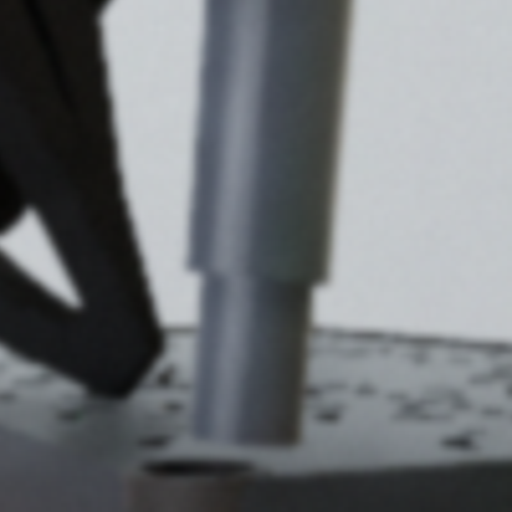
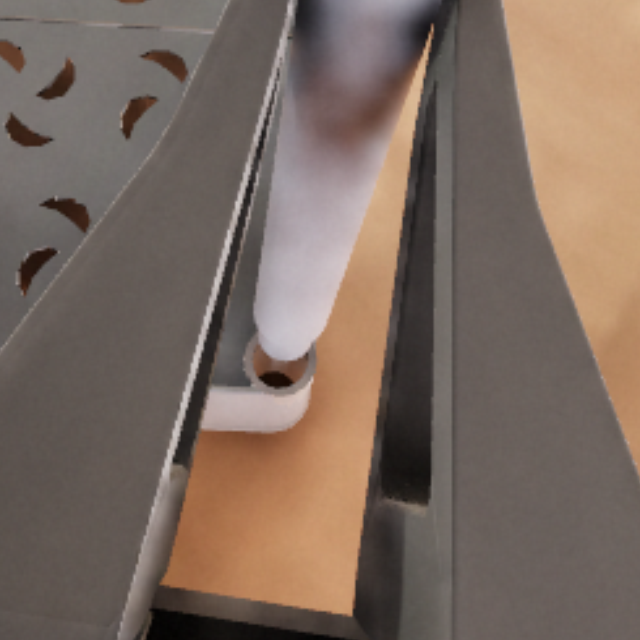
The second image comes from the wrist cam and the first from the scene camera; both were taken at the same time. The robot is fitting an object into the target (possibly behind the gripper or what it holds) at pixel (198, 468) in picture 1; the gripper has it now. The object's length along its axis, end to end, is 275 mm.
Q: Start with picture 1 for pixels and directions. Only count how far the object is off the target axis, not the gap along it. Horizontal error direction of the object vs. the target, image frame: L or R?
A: R
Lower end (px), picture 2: [285, 333]
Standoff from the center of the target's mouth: 0.3 cm
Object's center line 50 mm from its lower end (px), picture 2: [303, 262]
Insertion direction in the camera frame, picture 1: [-0.02, 0.98, 0.18]
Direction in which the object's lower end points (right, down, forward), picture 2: [-0.10, 0.40, 0.91]
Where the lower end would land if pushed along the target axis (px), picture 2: [284, 336]
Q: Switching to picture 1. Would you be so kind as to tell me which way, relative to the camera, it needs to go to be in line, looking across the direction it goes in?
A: Toward the camera
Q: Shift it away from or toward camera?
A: Toward
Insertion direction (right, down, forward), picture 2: [-0.08, 0.32, 0.94]
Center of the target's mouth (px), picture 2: [280, 359]
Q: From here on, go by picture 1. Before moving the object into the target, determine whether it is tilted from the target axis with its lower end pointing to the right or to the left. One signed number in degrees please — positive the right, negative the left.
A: -5
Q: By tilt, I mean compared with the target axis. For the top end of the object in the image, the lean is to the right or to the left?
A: right
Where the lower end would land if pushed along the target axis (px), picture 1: [245, 465]
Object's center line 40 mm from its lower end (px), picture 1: [274, 73]
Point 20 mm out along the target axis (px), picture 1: [195, 286]
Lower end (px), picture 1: [245, 439]
